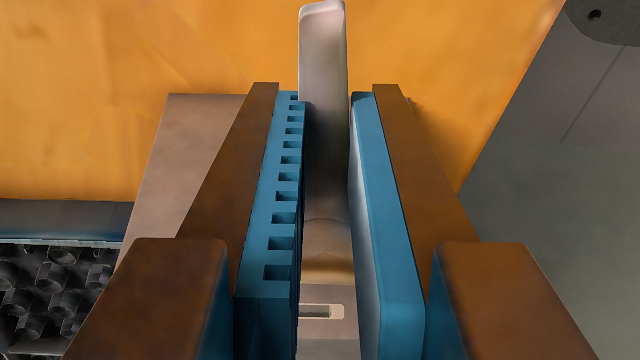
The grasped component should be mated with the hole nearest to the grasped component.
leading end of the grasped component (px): [325, 281]
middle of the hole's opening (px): [277, 310]
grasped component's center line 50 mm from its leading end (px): [327, 71]
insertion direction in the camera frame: [-0.01, 0.69, 0.72]
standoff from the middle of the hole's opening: 18.6 mm
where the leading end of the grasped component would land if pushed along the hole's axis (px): [323, 331]
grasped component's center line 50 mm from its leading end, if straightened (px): [333, 61]

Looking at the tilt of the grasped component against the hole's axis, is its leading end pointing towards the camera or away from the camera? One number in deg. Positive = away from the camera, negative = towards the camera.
+2

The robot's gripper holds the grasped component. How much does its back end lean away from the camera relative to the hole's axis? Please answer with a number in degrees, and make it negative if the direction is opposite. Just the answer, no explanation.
-2

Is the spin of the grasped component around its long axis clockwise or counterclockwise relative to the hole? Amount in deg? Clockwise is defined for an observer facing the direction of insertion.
0°

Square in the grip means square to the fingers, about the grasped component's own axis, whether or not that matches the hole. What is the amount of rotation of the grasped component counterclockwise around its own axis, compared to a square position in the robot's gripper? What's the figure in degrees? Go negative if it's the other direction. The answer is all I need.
0

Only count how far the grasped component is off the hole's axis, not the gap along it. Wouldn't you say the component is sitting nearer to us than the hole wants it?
Yes
